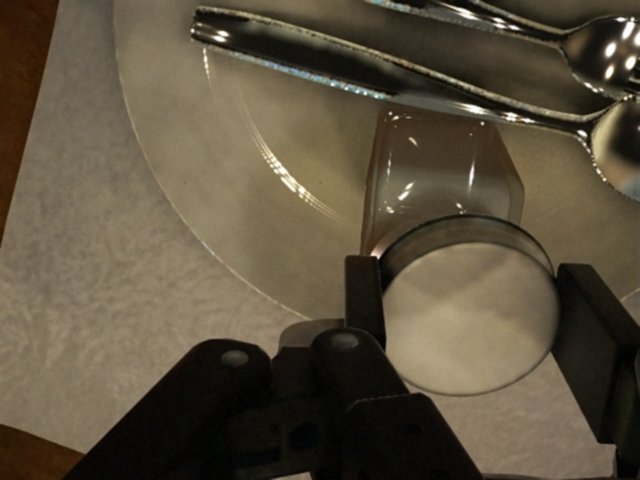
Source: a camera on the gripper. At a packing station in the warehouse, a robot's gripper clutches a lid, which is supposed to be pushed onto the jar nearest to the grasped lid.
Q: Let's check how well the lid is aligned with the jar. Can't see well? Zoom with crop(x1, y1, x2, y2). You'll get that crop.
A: crop(300, 140, 610, 450)
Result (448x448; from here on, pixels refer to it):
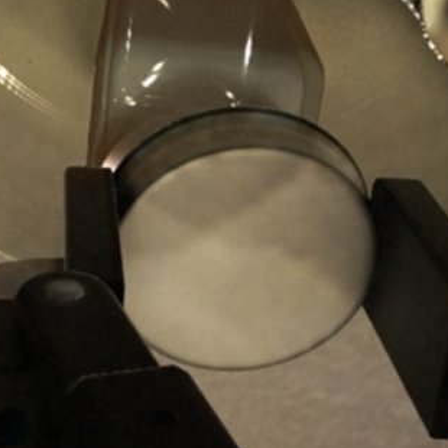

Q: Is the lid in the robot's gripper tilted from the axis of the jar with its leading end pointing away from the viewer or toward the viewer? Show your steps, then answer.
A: If it were straight, the lid would be seen about 26° from end-on
It's seen about 34° from end-on
Its rear end leans 34 - 26 = 8° away from the viewer, so its leading end points toward the viewer
Answer: Toward

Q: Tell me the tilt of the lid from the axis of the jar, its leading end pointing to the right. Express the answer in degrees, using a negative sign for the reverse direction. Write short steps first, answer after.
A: Leading end at (230, 226)
10 mm back along its center line: (240, 261)
If it were straight, that would be at (234, 254)
The difference has a component of 6.0 px to the right
At about 6.66 px/mm, that's 6.0 / 6.66 = 0.9 mm
Its rear end leans asin(0.9 / 10) = 5° that way, so its leading end points to the left
Answer: -5

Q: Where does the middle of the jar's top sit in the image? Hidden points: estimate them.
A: (202, 210)

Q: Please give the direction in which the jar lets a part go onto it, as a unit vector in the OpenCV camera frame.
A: [0.12, -0.37, 0.92]

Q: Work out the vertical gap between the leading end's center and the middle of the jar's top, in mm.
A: 7.5

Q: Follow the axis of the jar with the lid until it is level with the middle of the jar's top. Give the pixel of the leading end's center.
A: (228, 206)
